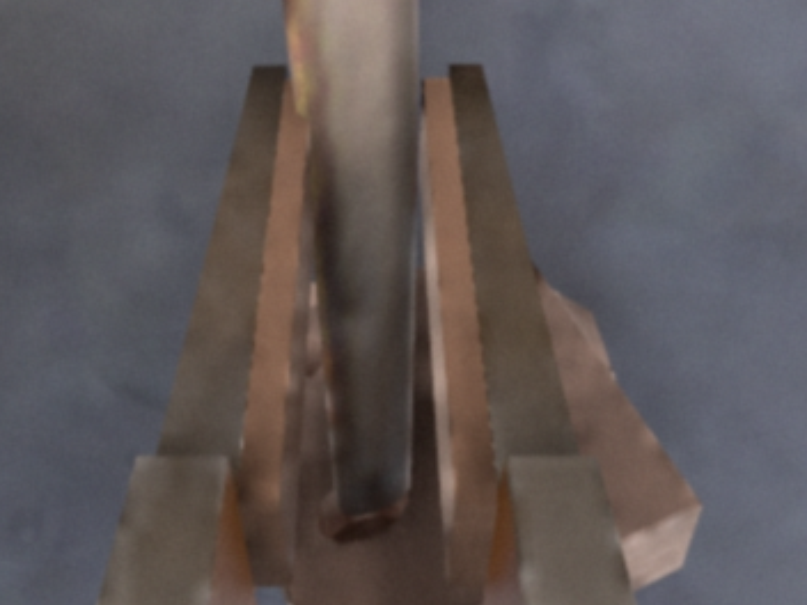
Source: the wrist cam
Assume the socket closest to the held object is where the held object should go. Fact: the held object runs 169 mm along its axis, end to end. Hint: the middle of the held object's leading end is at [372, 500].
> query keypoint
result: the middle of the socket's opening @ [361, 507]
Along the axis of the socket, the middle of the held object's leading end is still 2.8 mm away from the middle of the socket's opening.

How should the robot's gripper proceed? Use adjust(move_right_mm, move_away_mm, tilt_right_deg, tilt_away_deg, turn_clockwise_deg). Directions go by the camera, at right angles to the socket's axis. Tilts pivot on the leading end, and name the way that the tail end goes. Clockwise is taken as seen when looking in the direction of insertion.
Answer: adjust(-1.6, 0.6, -3, -11, 0)
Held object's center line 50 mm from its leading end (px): [368, 199]
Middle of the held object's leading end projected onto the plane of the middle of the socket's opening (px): [373, 510]
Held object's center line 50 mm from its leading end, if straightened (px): [353, 261]
